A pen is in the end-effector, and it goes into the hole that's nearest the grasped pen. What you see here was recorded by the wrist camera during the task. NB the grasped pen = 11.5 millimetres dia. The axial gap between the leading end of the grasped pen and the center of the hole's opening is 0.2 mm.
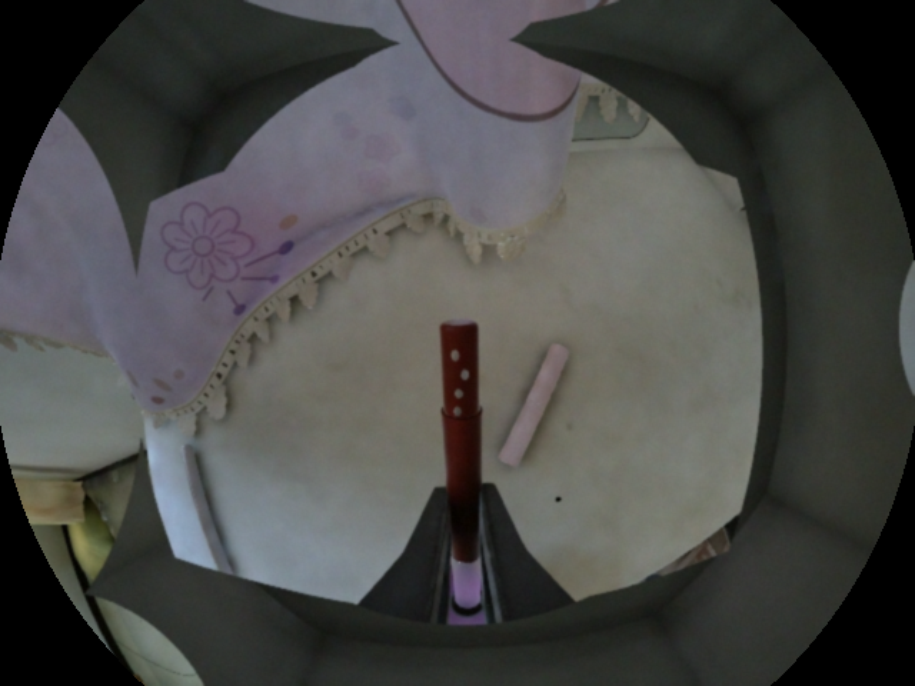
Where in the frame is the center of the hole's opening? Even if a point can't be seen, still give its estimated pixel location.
(467, 602)
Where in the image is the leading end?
(467, 598)
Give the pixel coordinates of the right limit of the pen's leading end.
(480, 598)
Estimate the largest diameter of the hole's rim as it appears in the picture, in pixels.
33 px
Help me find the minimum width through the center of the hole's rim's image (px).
26 px
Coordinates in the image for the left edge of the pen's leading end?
(455, 599)
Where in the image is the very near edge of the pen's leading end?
(468, 608)
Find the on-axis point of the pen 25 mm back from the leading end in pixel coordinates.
(466, 572)
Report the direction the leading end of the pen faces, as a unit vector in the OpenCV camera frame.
[0.03, 0.96, 0.29]
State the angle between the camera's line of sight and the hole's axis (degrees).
25.9 deg
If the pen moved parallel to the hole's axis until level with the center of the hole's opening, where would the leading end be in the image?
(467, 599)
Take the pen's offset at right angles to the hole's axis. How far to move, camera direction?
2.0 mm toward the camera.
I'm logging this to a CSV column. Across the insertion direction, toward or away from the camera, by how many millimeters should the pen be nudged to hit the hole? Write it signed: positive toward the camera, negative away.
2.0
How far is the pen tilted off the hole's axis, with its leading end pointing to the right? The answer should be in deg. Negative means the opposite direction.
-0.5
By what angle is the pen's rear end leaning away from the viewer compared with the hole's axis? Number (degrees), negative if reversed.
1.0
